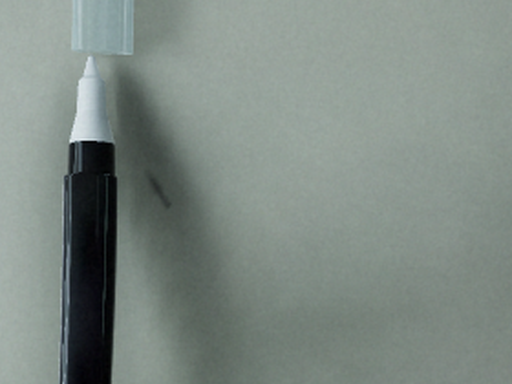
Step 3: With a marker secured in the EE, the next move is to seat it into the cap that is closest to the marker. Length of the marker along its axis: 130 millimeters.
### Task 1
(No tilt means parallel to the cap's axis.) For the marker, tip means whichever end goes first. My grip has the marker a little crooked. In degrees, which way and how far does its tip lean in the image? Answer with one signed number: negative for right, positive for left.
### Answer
2°
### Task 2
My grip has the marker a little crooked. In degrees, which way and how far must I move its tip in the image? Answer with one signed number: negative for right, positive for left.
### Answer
-2°
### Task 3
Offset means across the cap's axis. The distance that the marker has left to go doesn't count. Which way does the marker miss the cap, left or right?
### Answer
left
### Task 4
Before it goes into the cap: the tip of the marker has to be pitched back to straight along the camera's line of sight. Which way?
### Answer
Toward the lens
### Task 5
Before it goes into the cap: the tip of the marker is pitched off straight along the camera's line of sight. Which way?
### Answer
Away from the lens
